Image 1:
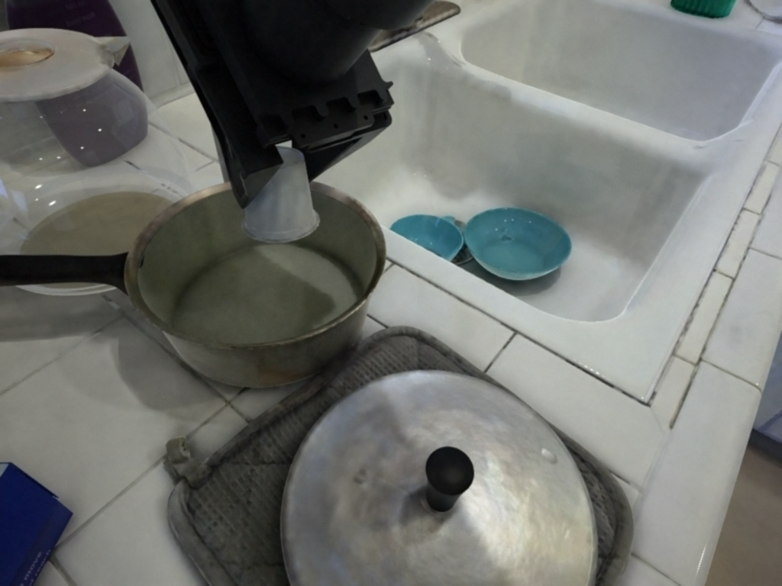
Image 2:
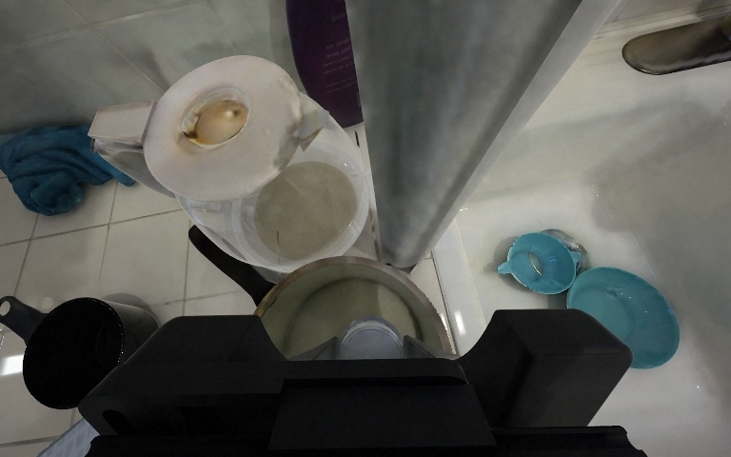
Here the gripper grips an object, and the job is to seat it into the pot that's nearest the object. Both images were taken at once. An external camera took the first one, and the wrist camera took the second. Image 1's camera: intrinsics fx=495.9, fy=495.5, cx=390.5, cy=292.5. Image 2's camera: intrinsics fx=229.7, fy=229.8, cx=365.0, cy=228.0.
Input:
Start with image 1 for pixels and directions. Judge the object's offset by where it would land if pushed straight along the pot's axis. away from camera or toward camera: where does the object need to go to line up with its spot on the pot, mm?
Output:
toward camera, 18.0 mm
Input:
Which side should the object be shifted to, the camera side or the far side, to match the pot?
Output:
The camera side, 18.0 mm.
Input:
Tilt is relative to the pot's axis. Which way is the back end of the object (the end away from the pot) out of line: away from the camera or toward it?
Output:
Away from the camera
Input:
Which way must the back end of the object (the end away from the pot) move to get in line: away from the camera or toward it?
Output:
Toward it
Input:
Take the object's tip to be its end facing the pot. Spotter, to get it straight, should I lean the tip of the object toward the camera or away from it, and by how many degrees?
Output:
Away from the camera, 8°
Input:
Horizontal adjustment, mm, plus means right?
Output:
-16.2 mm
